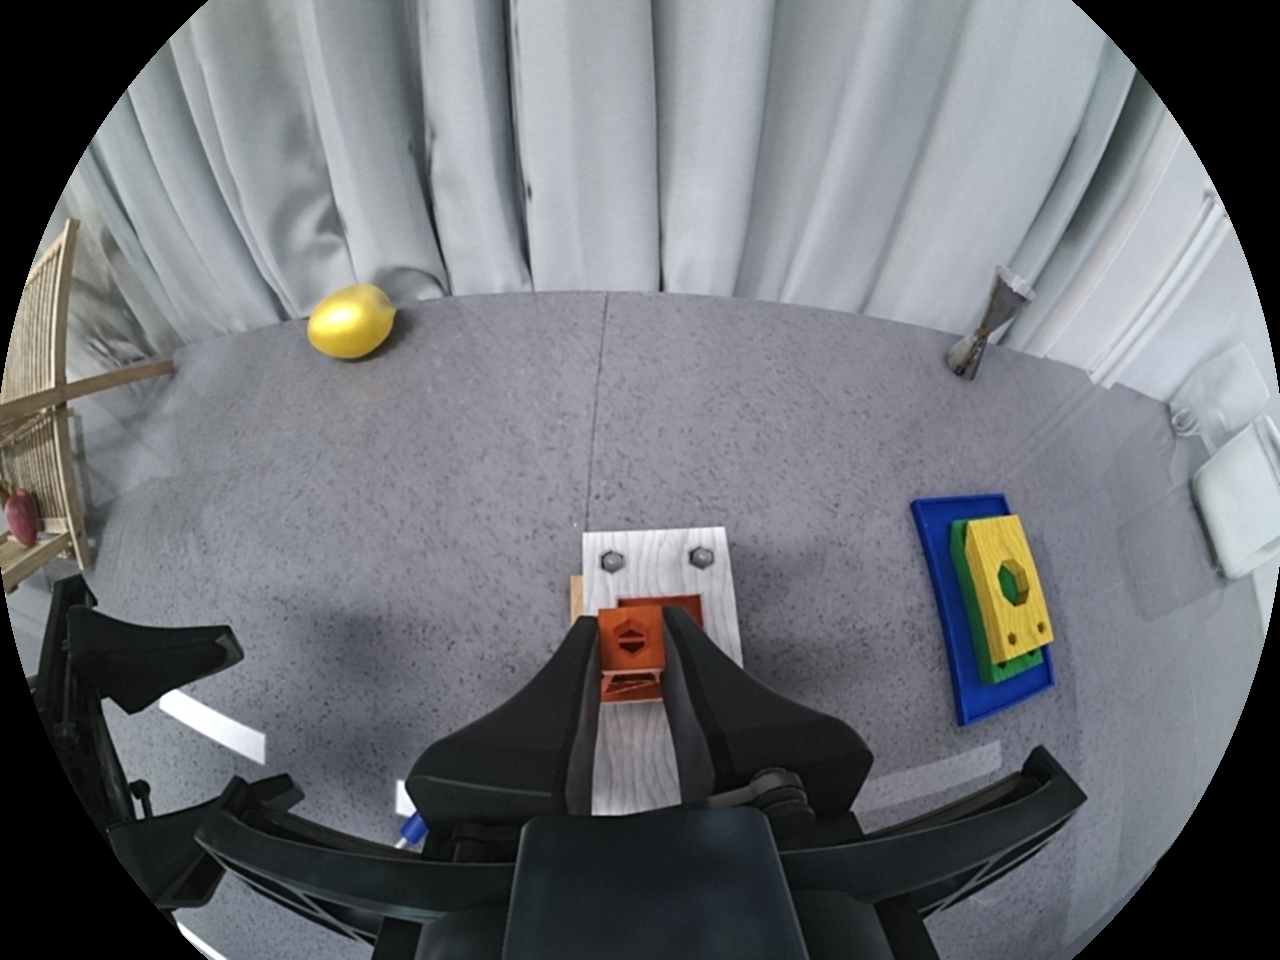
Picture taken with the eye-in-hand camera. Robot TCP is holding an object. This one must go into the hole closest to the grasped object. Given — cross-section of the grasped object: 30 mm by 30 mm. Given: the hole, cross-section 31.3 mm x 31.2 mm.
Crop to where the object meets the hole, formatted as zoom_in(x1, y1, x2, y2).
zoom_in(490, 550, 780, 840)
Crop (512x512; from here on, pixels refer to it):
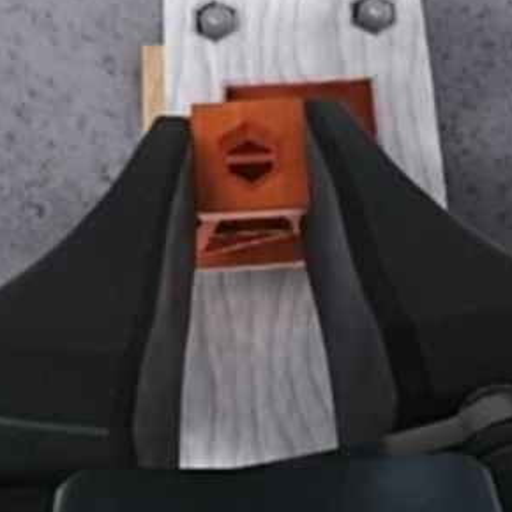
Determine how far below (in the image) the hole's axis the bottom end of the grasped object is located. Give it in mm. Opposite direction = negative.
8.7
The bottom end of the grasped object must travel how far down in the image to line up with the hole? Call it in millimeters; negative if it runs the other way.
-8.7
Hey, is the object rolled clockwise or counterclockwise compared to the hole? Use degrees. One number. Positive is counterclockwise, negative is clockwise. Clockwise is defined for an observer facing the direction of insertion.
1
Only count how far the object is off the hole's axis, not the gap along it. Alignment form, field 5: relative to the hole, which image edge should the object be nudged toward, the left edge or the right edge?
Right edge
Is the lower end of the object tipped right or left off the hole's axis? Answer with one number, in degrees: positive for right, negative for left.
0
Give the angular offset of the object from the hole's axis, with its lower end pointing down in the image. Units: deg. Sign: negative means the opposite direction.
2
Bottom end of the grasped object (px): [248, 194]
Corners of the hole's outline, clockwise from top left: [222, 81], [375, 73], [390, 223], [229, 234]
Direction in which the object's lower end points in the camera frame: [-0.02, 0.52, 0.85]
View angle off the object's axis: 8°
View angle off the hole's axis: 11°
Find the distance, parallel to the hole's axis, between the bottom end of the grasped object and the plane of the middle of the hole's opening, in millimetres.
Unclear from nearly end-on: probably 0 to 13 mm. A side view would settle it.
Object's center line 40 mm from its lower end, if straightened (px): [251, 164]
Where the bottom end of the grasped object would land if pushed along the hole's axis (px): [248, 195]
